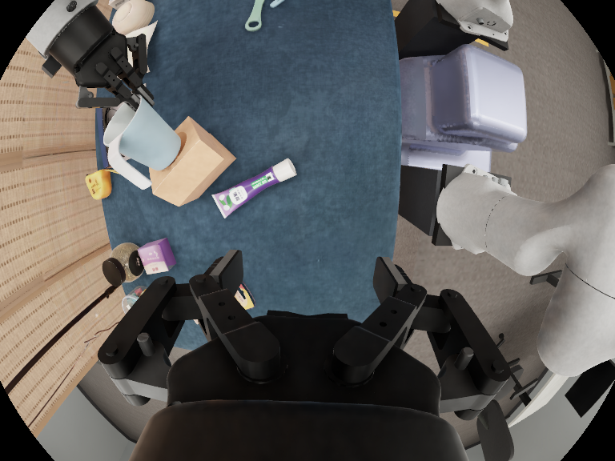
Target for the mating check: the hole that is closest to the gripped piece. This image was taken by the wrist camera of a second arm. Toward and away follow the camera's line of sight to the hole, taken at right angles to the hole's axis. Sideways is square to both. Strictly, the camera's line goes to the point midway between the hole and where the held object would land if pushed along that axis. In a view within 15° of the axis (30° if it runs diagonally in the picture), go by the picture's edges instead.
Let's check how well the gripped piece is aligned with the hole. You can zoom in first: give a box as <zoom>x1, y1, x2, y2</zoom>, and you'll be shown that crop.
<zoom>100, 90, 220, 210</zoom>
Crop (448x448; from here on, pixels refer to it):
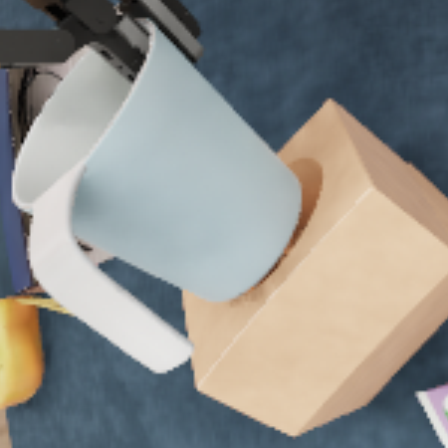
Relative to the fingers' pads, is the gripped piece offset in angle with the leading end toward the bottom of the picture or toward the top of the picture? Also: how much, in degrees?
up, 4°
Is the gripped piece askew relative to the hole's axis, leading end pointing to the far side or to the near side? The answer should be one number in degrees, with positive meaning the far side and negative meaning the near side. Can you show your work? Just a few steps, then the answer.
If it were straight, the gripped piece would be seen about 66° from end-on
It's seen about 57° from end-on
Its tail end leans 66 - 57 = 9° to the near side, so its leading end points to the far side
Answer: 9
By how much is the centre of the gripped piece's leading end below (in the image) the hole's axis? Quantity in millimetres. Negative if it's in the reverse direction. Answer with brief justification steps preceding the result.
Leading end at (247, 235), hole at (267, 225)
Gap along the axis ≈ 8.3 mm
Pushed straight in, it lands at (260, 244)
Its miss has a component of 19.6 px toward the bottom of the picture
Scale that way ≈ 2.32 px/mm
Offset = 19.6 / 2.32 = 8.4 mm
Answer: 8.4
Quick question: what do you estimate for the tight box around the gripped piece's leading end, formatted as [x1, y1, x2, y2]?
[195, 170, 303, 303]
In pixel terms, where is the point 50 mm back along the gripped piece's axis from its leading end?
(168, 177)
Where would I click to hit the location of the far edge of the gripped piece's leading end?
(217, 213)
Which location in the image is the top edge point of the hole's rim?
(314, 158)
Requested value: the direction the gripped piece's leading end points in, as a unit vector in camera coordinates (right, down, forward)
[0.21, 0.23, 0.95]
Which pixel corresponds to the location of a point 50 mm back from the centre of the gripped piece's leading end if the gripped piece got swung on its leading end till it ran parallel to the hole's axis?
(160, 176)
